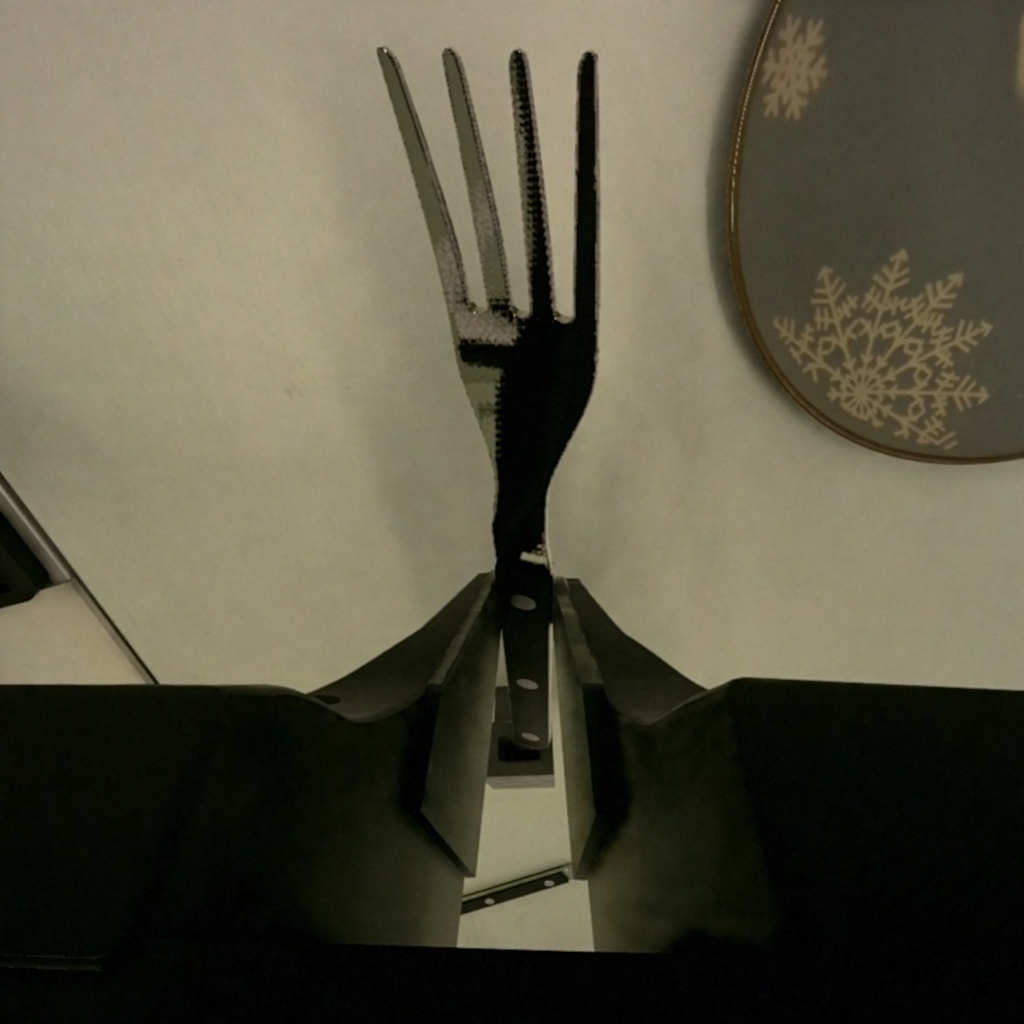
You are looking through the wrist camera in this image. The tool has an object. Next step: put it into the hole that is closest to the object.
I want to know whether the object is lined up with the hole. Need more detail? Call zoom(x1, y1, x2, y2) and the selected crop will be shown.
zoom(460, 660, 590, 790)
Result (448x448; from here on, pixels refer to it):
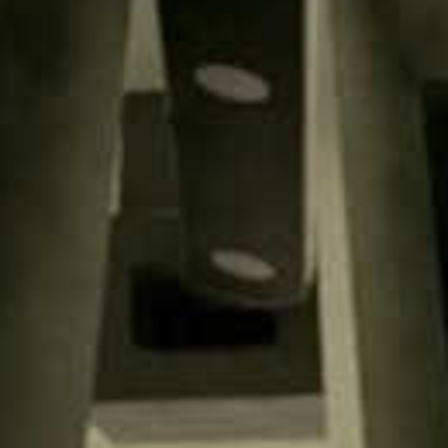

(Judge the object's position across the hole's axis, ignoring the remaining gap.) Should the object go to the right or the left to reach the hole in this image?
The left

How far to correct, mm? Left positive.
6.1 mm

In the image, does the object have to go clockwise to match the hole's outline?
No.

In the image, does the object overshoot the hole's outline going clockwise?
Yes.

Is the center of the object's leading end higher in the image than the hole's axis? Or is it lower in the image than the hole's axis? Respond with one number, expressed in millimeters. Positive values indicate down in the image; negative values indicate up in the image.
-0.5

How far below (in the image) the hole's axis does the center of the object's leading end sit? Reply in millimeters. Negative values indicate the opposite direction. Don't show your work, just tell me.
-0.5

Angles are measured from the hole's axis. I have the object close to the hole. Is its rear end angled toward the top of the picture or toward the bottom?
Top

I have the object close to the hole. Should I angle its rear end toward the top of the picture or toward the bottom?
Bottom
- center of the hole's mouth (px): [203, 304]
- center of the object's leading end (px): [250, 277]
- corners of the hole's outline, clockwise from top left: [129, 263], [274, 258], [278, 345], [130, 350]
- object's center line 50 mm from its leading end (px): [242, 92]
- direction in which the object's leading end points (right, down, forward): [0.04, 0.63, 0.78]

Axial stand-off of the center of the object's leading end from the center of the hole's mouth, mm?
Hard to tell from nearly end-on: about 0 to 25 mm. A look from the side would settle it.
